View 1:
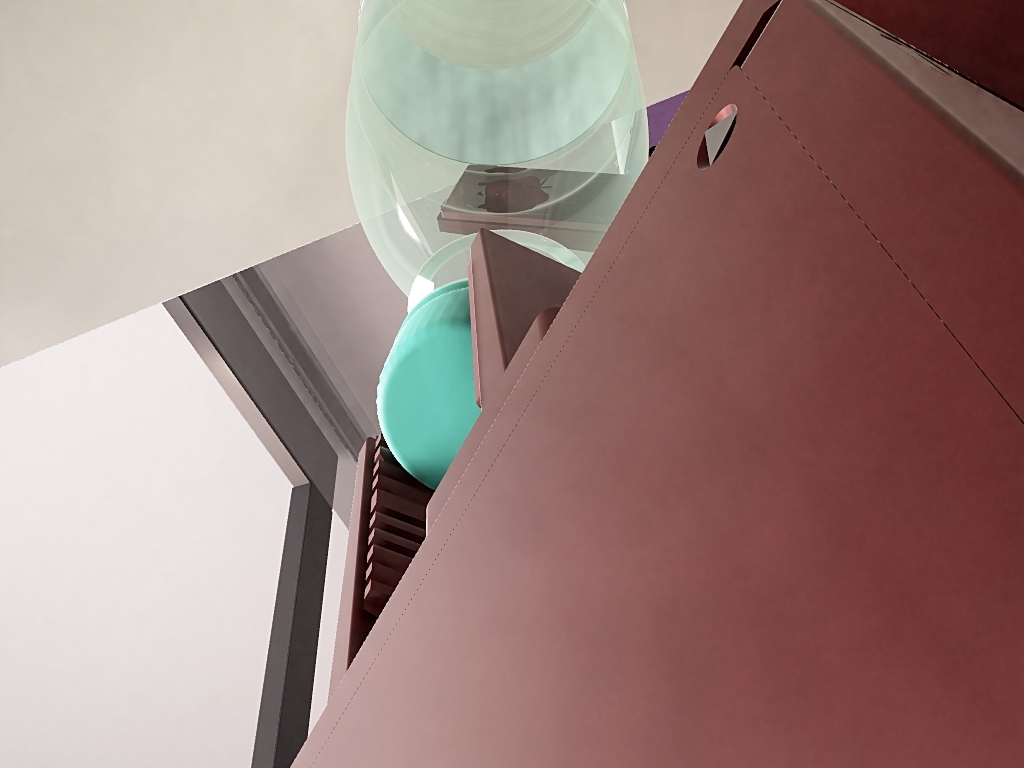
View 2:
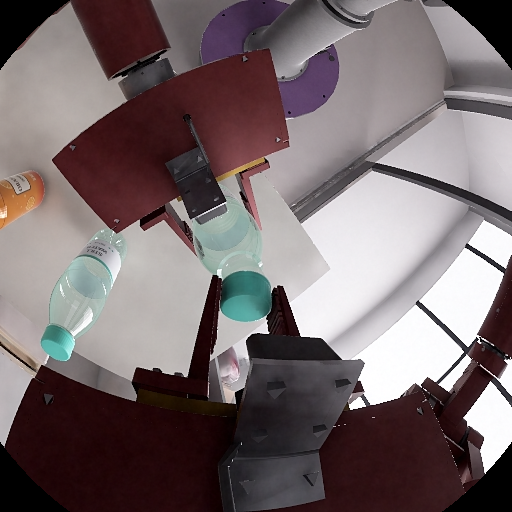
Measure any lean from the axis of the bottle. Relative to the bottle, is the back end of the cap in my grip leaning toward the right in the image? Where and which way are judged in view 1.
No
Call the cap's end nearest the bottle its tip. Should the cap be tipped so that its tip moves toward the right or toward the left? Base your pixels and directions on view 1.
Its tip should move toward the left.
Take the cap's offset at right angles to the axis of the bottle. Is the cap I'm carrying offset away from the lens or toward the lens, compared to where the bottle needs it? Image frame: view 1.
It's offset toward the lens.
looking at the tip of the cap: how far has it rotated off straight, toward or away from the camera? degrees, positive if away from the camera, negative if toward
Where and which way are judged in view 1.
+17°
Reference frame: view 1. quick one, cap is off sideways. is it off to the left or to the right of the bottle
to the left
